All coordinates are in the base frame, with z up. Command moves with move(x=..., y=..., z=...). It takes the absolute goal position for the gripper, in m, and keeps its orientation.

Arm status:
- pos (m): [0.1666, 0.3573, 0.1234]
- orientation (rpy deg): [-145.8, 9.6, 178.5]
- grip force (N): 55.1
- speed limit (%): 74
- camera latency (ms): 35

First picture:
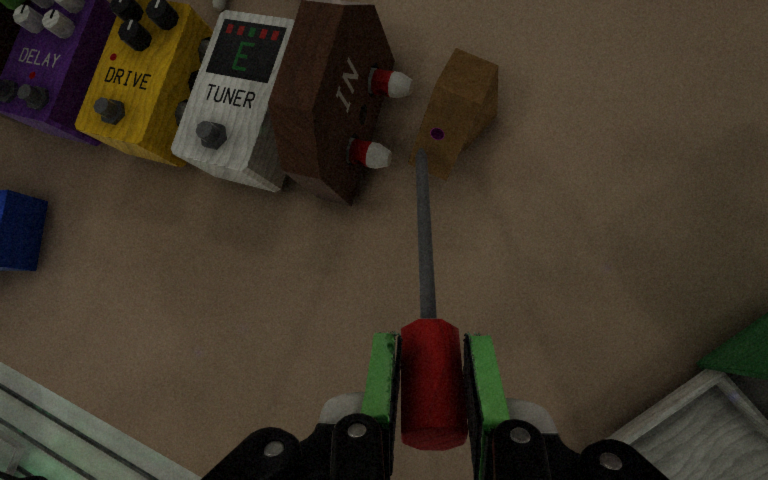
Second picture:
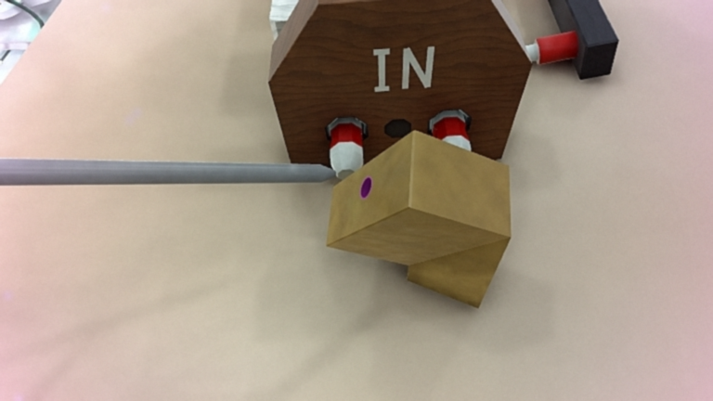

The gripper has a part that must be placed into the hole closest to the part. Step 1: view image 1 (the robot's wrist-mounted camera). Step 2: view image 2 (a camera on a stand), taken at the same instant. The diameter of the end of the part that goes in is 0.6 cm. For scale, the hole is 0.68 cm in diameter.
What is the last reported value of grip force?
55.1 N
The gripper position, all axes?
[0.1666, 0.3573, 0.1234]
